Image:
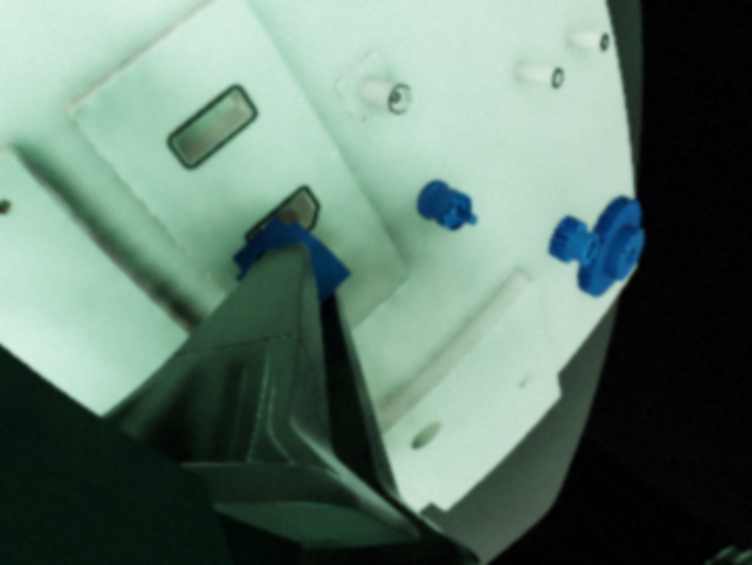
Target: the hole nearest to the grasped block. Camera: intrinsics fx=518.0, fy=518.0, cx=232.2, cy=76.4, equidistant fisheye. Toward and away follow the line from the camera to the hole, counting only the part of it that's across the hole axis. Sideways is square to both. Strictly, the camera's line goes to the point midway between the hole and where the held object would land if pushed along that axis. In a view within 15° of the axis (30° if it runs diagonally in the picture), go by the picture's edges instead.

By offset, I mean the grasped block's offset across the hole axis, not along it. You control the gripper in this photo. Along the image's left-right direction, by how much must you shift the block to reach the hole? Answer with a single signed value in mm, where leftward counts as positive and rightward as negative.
-8.4 mm
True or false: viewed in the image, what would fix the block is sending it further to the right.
True
